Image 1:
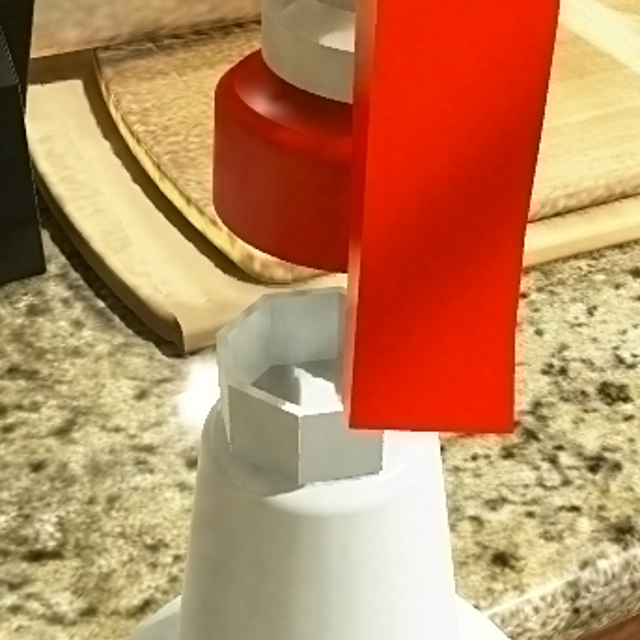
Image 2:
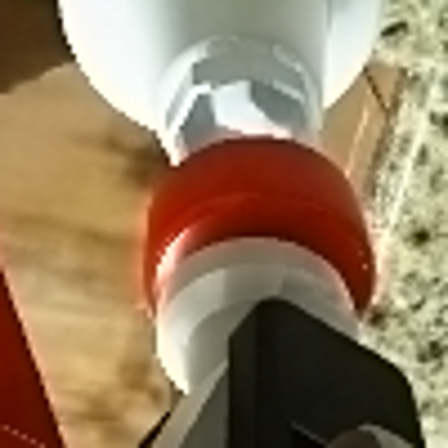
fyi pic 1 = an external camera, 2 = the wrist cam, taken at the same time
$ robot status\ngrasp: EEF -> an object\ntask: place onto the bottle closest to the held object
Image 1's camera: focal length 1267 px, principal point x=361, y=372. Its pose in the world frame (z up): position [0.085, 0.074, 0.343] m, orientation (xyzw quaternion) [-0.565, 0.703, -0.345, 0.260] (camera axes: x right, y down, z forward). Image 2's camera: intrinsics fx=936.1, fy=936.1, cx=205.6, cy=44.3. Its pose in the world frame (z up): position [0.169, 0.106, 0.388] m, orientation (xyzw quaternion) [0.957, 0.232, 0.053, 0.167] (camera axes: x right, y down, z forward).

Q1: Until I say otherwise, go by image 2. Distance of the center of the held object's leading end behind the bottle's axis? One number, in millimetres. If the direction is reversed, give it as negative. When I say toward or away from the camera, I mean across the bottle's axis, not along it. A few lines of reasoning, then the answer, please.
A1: Image 2: leading end at x=254, y=228, bottle at x=244, y=144
Image 1: leading end at x=350, y=201, bottle at x=320, y=346
Let g be the gap along the axis, d the offset away from image 2's camera, and s the offset to the right in image 2
s ≈ -0.4 mm
In image 2 it looks 13.0 mm out along the axis: 0.45 g + 0.89 d = 13.0
In image 1 it looks 17.5 mm out along the axis: 0.79 g + 0.45 d + 0.41 s = 17.5
Solving: g = 19.7 mm, d = 4.6 mm
Final answer: 4.6
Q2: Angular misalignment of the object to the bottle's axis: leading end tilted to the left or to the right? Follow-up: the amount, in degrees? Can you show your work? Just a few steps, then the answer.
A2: Leading end at x=254, y=228
10 mm back along its center line: x=258, y=270
If it were straight, that would be at x=259, y=265
The difference has a component of 1.5 px to the left
At about 6.97 px/mm, that's 1.5 / 6.97 = 0.2 mm
Its rear end leans asin(0.2 / 10) = 1° that way, so its leading end points to the right
Final answer: right, 1 degree
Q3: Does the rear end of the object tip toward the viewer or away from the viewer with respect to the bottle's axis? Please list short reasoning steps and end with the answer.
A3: Leading end at x=254, y=228
10 mm back along its center line: x=258, y=270
If it were straight, that would be at x=259, y=265
The difference has a component of 4.3 px away from the viewer
At about 5.96 px/mm, that's 4.3 / 5.96 = 0.7 mm
Its rear end leans asin(0.7 / 10) = 4° that way, so its leading end points toward the viewer
Final answer: away
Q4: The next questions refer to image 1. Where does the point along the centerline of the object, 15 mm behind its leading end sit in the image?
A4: x=361, y=84
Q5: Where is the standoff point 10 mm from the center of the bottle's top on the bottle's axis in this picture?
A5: x=321, y=282
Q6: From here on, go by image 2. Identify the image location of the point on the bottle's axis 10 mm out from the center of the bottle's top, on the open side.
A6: x=248, y=171
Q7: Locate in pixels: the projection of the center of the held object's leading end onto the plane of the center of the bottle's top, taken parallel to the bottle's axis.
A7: x=245, y=168
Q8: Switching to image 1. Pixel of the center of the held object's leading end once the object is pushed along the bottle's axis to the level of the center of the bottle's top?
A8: x=347, y=331
